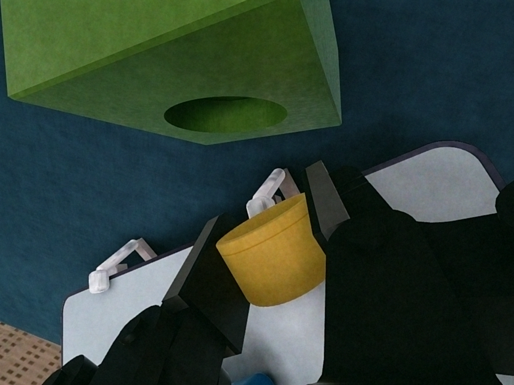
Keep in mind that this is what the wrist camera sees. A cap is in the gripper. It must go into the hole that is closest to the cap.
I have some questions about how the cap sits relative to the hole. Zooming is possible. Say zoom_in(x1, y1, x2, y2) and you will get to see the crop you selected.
zoom_in(110, 30, 400, 320)
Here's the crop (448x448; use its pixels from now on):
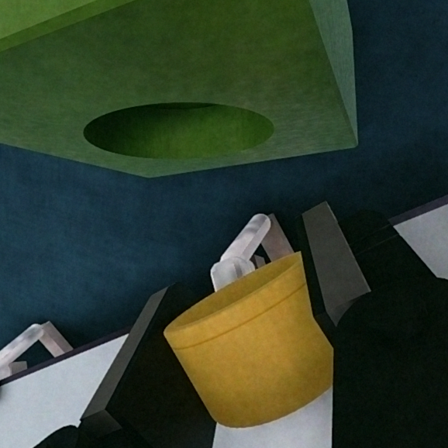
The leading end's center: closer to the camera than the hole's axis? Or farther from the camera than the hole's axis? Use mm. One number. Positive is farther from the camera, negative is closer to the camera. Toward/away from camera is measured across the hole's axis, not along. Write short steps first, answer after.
Leading end at [236, 288], hole at [181, 137]
Gap along the axis ≈ 28.3 mm
Pushed straight in, it lands at [227, 136]
Its miss has a component of 0.5 px farther from the camera
Scale that way ≈ 1.58 px/mm
Offset = 0.5 / 1.58 = 0.3 mm
Answer: +0.3
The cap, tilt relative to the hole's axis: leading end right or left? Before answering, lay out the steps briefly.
Leading end at [236, 288]
10 mm back along its center line: [262, 335]
If it were straight, that would be at [239, 342]
The difference has a component of 23.1 px right
At about 5.35 px/mm, that's 23.1 / 5.35 = 4.3 mm
Its back end leans asin(4.3 / 10) = 25° that way, so its leading end points left
Answer: Left
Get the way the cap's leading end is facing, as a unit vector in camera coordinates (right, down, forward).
[-0.48, -0.88, -0.02]
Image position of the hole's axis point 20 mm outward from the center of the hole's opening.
[188, 247]
